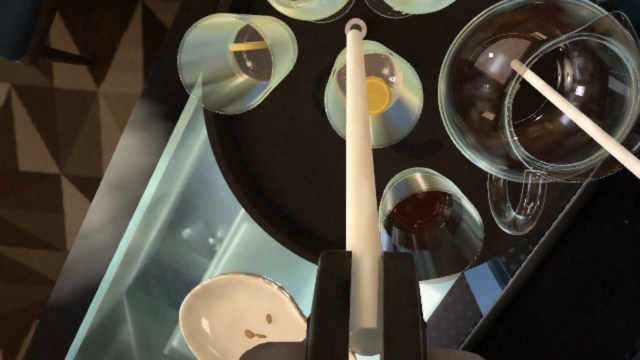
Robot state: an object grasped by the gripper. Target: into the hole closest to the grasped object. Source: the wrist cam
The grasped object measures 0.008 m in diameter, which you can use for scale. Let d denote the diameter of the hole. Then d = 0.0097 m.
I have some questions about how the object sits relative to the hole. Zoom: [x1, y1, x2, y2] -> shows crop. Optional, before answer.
[300, 0, 400, 100]
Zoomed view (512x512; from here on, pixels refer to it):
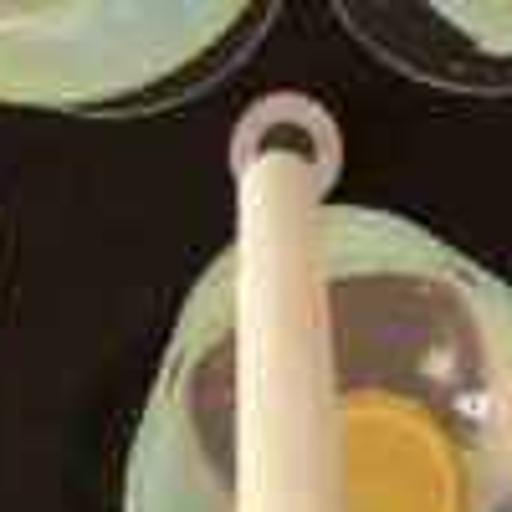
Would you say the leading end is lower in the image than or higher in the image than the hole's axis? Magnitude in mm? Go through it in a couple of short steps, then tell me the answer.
Leading end at (278, 190), hole at (286, 153)
Gap along the axis ≈ 150.4 mm
Pushed straight in, it lands at (281, 149)
Its miss has a component of 3.5 px up in the image
Scale that way ≈ 6.8 px/mm
Offset = 3.5 / 6.8 = 0.5 mm
=> 0.5 mm higher
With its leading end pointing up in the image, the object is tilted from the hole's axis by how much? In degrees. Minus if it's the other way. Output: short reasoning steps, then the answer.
Leading end at (278, 190)
50 mm back along its center line: (286, 357)
If it were straight, that would be at (277, 215)
The difference has a component of 144.0 px down in the image
At about 12.3 px/mm, that's 144.0 / 12.3 = 11.7 mm
Its back end leans asin(11.7 / 50) = 14° that way, so its leading end points up in the image
=> 14
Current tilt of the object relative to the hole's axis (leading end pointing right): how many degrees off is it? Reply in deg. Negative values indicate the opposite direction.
-1
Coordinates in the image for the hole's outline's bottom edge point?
(285, 186)
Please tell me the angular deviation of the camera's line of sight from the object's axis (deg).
16
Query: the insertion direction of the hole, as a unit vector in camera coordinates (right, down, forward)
[0.06, -0.30, 0.95]
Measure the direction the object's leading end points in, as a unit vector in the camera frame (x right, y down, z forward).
[0.04, -0.51, 0.86]
